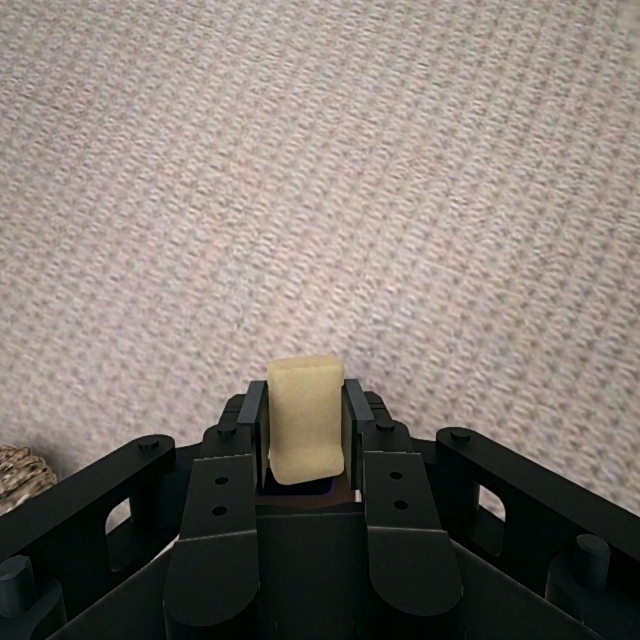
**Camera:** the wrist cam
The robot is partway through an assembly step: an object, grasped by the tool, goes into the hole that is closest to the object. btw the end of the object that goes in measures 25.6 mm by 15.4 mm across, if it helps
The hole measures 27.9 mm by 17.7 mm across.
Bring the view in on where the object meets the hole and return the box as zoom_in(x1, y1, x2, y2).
zoom_in(230, 350, 470, 590)
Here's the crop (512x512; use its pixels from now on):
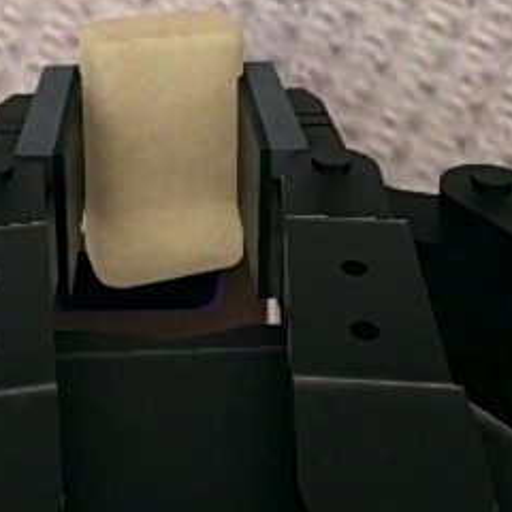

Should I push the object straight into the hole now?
Not yet. Swing the object's rear end 3.2 degrees left, pivoting on its leading end. Turn it 23.1 degrees clockwise, as seen from its rear end. Move the object 5.2 mm left and 4.1 mm closer to the camera. Then guide it straight in.

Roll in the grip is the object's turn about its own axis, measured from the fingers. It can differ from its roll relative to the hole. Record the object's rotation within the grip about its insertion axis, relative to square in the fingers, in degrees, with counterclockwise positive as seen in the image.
+14.9°

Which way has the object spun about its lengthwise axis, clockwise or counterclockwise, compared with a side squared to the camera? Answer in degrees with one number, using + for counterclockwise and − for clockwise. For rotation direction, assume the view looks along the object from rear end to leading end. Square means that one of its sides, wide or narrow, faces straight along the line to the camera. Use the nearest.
15.6

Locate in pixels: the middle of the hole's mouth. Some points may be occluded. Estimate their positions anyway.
(134, 278)

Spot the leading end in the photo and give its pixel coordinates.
(164, 257)

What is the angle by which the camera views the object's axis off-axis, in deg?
58.2

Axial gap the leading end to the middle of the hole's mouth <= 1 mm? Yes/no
yes

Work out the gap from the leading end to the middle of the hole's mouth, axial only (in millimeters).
0.8

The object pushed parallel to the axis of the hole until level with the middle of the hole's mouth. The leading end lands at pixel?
(164, 262)
